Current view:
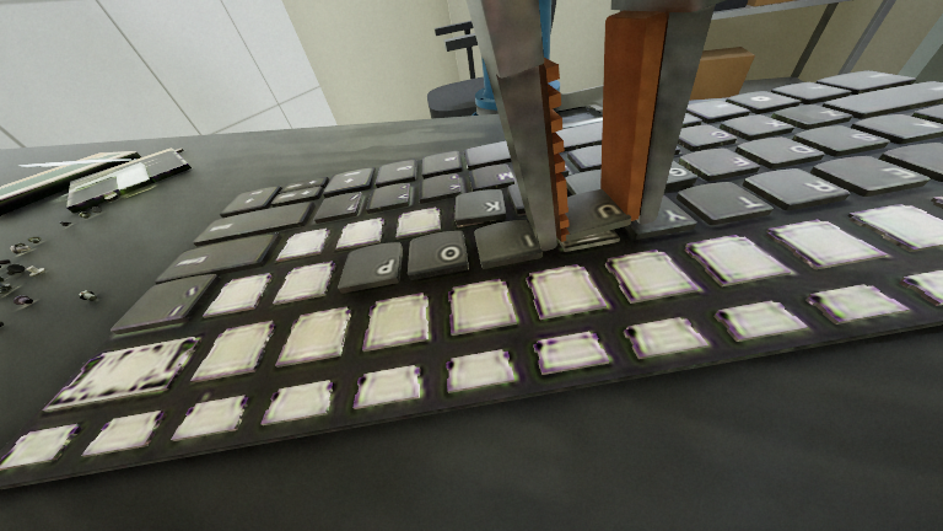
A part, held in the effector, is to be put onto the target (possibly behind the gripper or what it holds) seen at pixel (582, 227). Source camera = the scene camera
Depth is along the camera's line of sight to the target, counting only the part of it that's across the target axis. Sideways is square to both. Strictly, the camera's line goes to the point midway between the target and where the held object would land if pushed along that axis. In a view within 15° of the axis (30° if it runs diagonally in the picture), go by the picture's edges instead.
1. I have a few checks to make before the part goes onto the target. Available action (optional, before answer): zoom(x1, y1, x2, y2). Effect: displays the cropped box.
zoom(510, 140, 650, 280)
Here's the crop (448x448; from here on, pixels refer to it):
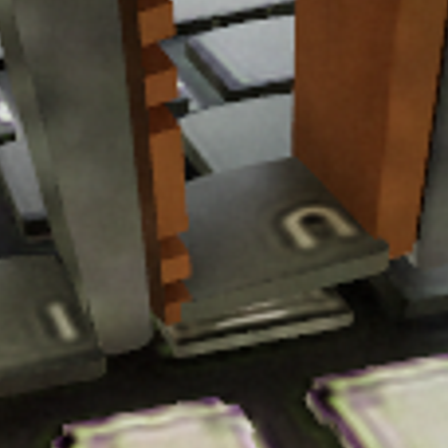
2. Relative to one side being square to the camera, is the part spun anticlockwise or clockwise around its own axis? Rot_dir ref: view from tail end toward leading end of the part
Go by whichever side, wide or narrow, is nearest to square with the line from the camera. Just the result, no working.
Anticlockwise
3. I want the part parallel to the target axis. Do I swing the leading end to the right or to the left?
Left
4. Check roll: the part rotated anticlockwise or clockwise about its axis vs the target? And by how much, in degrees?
Clockwise, 2°
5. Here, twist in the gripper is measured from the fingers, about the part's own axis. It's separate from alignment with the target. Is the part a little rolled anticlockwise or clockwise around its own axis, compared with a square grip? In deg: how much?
Clockwise, 1°
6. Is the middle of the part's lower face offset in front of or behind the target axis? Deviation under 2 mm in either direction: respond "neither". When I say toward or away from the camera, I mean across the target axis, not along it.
neither
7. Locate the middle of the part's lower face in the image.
[245, 241]
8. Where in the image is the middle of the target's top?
[231, 280]
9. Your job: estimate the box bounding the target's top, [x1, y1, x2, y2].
[123, 221, 355, 347]
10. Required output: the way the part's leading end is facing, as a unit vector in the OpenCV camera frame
[0.28, 0.70, 0.66]
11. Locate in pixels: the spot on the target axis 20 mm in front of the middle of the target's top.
[265, 42]
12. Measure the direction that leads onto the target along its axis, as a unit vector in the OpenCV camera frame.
[0.15, 0.71, 0.68]
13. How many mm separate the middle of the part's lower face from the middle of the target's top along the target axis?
3.7 mm
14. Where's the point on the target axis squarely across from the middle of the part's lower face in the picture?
[237, 242]
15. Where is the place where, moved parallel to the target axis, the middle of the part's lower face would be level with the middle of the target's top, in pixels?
[239, 279]
